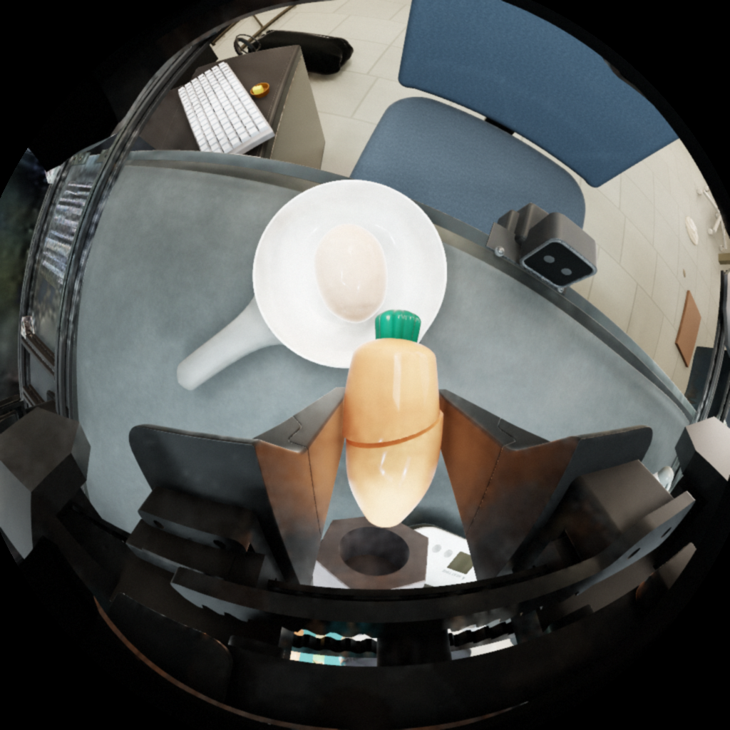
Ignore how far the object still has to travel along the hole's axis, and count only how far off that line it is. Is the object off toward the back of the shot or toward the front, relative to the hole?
Toward the front
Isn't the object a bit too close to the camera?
Yes
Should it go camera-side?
No.
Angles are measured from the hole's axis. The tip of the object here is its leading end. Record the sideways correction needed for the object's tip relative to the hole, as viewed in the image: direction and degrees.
Left, 2°
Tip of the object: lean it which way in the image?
Left
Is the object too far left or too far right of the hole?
right
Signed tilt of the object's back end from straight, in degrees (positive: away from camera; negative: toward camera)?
+12°
